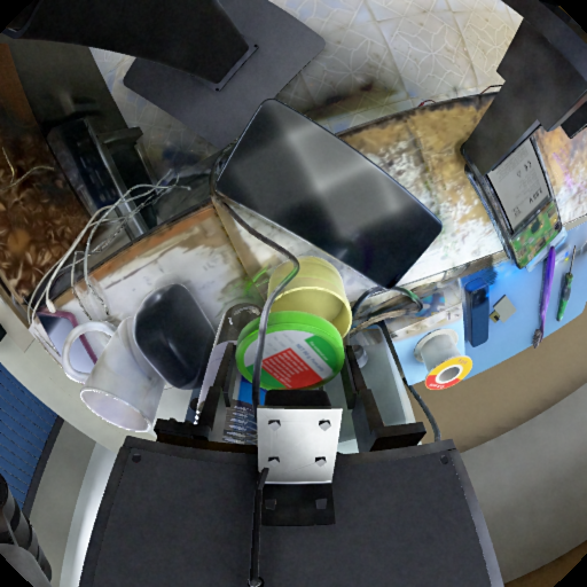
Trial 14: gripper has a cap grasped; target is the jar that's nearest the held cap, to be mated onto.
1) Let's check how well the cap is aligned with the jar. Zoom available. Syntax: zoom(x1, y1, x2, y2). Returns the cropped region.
zoom(180, 210, 420, 450)
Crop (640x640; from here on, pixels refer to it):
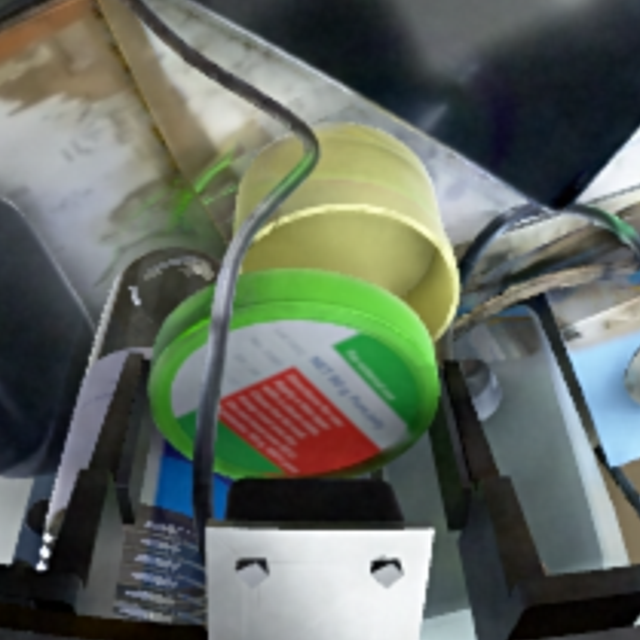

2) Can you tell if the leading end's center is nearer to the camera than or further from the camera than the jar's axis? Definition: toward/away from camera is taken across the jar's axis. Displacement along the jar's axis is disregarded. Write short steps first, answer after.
Leading end at [293, 373], jar at [341, 302]
Gap along the axis ≈ 22.9 mm
Pushed straight on, it lands at [294, 311]
Its miss has a component of 8.5 px further from the camera
Scale that way ≈ 2.64 px/mm
Offset = 8.5 / 2.64 = 3.2 mm
So: further

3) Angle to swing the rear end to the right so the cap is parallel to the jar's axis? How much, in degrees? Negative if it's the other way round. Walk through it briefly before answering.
Leading end at [293, 373]
10 mm back along its center line: [293, 404]
If it were straight, that would be at [293, 404]
The difference has a component of 0.5 px to the right
At about 4.13 px/mm, that's 0.5 / 4.13 = 0.1 mm
Its rear end leans asin(0.1 / 10) = 1° that way, so its leading end points to the left
So: -1

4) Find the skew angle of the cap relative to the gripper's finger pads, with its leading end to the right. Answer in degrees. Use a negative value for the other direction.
0

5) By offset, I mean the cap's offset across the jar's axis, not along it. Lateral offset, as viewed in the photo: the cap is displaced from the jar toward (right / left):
Left

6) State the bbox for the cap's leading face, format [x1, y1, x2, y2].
[152, 267, 434, 453]

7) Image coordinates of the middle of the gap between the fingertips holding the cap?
[292, 383]

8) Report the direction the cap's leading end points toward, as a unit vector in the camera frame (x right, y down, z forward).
[-0.01, -0.60, 0.80]

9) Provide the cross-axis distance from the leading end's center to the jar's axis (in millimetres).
13.5 mm

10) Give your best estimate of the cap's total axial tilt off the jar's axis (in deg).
1°
